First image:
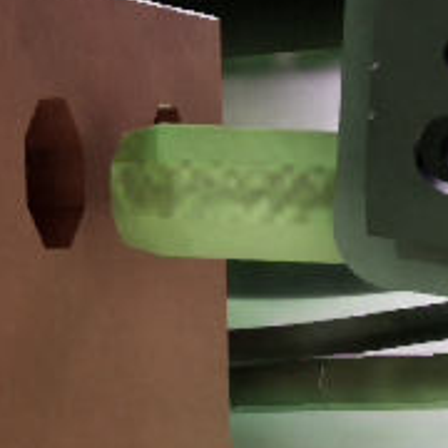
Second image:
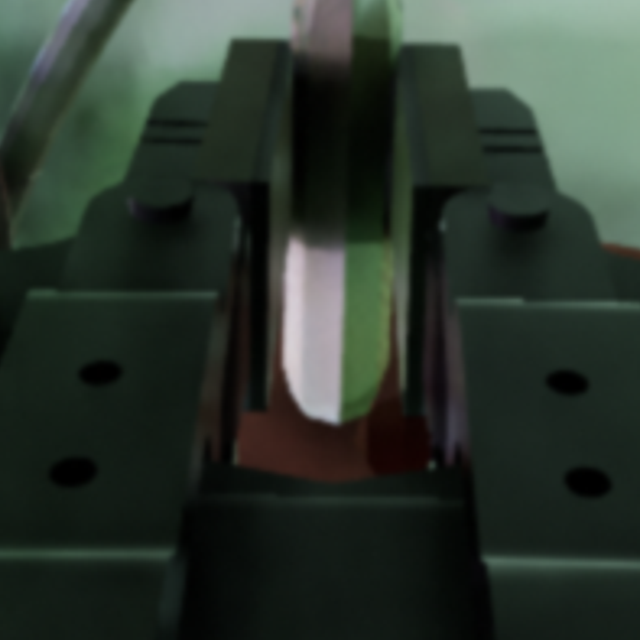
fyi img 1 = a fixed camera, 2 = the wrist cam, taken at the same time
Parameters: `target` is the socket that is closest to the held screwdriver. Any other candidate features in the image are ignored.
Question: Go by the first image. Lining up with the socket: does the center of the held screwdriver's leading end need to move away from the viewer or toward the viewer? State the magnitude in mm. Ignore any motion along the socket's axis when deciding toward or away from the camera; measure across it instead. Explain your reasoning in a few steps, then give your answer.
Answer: The first image: leading end at (130,188), socket at (56,172)
The second image: leading end at (335,391), socket at (411,437)
Let g be the gap along the axis, d the offset away from the first image's camera, and s the offset downward in the first image
s ≈ 1.5 mm
In the first image it looks 6.4 mm out along the axis: 0.92 g + 0.38 d = 6.4
In the second image it looks -8.9 mm across the axis (right is positive): -0.97 d + 0.26 s = -8.9
Solving: g = 3.0 mm, d = 9.6 mm
=> Toward, 9.6 mm

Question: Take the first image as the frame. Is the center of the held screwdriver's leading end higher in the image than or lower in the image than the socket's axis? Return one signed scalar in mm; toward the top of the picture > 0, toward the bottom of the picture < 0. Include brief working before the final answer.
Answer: Leading end at (130,188), socket at (56,172)
Gap along the axis ≈ 3.0 mm
Pushed straight in, it lands at (98,188)
Its miss has a component of 16.4 px toward the bottom of the picture
Scale that way ≈ 11.26 px/mm
Offset = 16.4 / 11.26 = 1.5 mm
=> -1.5

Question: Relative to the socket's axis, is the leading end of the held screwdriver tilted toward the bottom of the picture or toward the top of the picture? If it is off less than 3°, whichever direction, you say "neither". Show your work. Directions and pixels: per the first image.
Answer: Leading end at (130,188)
10 mm back along its center line: (236,192)
If it were straight, that would be at (237,188)
The difference has a component of 4.5 px toward the bottom of the picture
At about 10.99 px/mm, that's 4.5 / 10.99 = 0.4 mm
Its rear end leans asin(0.4 / 10) = 2° that way, so its leading end points toward the top of the picture
=> neither
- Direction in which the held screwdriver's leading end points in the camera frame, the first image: [-1.00, -0.04, 0.09]
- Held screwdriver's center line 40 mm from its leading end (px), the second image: (341,83)
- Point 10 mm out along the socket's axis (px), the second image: (412,368)
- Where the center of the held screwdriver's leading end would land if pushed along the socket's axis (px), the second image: (335,411)

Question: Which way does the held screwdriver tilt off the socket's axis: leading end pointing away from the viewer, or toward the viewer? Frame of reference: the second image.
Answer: Toward
